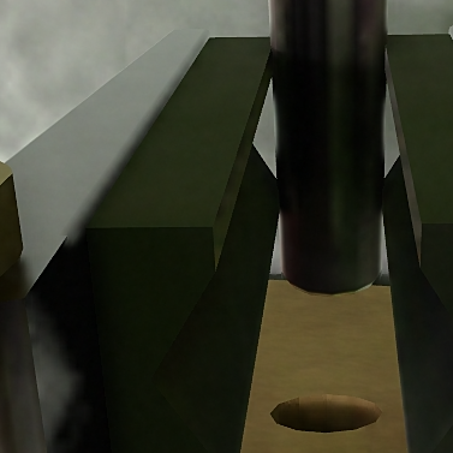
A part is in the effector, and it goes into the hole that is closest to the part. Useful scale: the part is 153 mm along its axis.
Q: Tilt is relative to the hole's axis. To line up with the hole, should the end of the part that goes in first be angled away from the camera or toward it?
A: toward
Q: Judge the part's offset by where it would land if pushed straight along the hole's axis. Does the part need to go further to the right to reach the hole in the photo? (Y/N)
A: N
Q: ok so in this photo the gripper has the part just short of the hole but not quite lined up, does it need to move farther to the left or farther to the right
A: farther to the left
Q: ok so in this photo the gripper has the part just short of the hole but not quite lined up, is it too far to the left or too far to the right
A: too far to the right
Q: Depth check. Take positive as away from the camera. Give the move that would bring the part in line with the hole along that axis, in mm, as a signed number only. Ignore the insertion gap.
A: -1.7
